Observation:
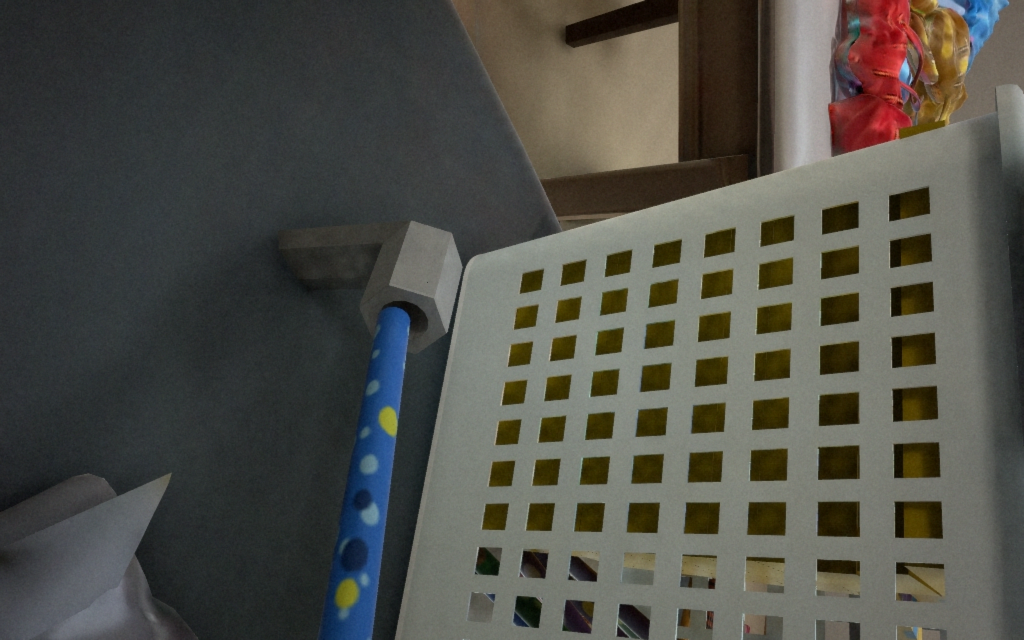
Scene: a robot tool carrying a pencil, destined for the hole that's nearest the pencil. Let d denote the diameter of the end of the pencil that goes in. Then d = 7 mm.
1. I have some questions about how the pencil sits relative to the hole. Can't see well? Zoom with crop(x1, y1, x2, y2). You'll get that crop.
crop(280, 280, 480, 480)
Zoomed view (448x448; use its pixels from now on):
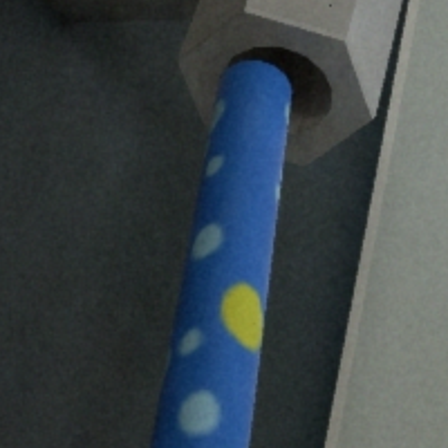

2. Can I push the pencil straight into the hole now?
No. Swing the pencil's back end 4.8 deg left and 8.4 deg farther from the camera, pivoting on its leading end. Shift the pencil 2 mm right and 2 mm farther from the camera. Then push it straight in.

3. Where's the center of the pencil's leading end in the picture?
[254, 91]

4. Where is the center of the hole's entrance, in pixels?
[275, 91]

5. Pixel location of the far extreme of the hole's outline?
[262, 132]

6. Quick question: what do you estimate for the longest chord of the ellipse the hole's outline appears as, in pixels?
115

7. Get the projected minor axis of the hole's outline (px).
86

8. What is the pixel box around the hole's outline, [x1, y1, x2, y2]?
[219, 46, 332, 134]

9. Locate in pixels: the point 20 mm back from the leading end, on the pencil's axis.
[234, 218]

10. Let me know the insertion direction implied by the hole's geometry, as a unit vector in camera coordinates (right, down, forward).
[0.09, -0.62, 0.78]

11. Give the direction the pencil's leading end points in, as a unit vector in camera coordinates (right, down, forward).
[-0.04, -0.53, 0.84]

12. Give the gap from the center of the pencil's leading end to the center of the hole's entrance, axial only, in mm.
3

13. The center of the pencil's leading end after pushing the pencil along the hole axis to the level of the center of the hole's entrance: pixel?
[260, 73]

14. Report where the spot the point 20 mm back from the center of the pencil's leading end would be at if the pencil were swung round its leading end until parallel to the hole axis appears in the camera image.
[207, 239]

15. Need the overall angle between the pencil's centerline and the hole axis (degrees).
9.7
